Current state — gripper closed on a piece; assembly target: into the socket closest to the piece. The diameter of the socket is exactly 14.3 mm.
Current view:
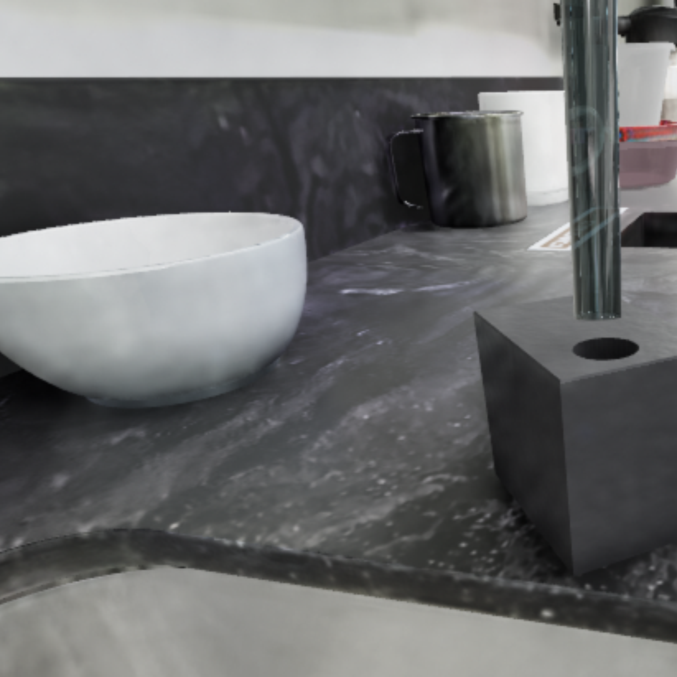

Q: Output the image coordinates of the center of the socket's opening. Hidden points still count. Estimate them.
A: (605, 348)

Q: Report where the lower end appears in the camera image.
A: (597, 316)

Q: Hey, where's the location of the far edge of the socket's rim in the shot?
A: (605, 337)

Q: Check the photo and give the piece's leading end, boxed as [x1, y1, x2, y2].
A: [573, 312, 621, 320]

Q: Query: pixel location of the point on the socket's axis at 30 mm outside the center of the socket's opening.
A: (600, 194)

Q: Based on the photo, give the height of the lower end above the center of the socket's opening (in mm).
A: 6.1 mm

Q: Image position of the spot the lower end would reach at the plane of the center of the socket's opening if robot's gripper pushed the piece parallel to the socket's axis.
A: (598, 345)

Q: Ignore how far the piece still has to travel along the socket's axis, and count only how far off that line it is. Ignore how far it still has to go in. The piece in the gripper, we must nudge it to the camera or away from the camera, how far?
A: To the camera, 2.4 mm.

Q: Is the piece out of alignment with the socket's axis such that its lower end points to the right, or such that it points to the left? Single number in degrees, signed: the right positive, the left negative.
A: 0

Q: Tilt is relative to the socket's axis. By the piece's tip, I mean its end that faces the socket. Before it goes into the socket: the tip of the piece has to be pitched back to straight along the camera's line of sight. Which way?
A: Away from the lens
